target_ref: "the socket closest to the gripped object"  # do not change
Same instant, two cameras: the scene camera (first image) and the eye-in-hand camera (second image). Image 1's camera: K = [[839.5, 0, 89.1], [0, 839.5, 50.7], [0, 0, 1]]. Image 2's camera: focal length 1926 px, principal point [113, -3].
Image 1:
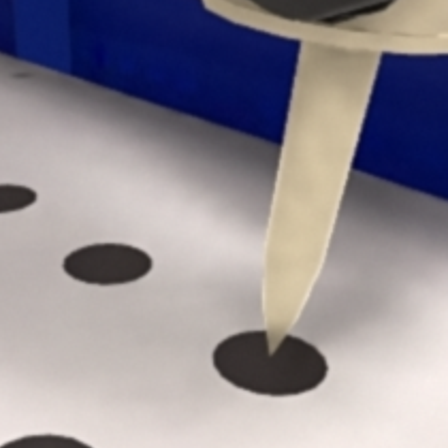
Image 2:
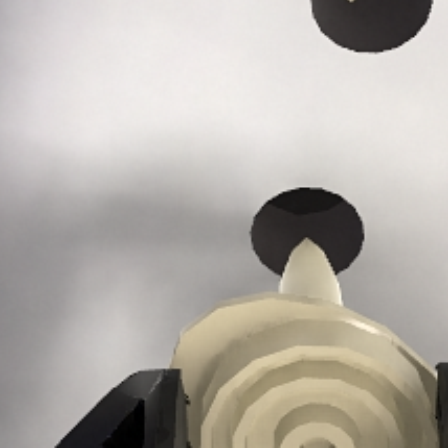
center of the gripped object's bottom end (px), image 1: [270, 356]
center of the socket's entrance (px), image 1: [269, 361]
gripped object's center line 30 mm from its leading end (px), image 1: [341, 44]
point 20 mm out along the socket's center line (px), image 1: [274, 151]
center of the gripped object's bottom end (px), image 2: [306, 237]
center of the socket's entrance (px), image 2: [307, 234]
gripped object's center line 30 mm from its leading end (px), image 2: [314, 397]
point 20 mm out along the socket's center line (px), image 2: [314, 373]
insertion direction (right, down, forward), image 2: [0.06, -0.45, 0.89]
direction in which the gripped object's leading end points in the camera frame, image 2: [0.08, -0.28, 0.96]
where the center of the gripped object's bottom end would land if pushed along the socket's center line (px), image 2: [306, 234]
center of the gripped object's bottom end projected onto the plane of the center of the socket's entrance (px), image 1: [270, 361]

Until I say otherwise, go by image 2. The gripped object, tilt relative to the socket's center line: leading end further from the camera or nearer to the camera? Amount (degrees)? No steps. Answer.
further, 10.6 degrees

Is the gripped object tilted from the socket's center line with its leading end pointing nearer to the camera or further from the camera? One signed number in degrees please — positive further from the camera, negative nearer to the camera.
10.6

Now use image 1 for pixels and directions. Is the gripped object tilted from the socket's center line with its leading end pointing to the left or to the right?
left

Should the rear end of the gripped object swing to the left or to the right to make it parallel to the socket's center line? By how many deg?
left, 9.5 degrees
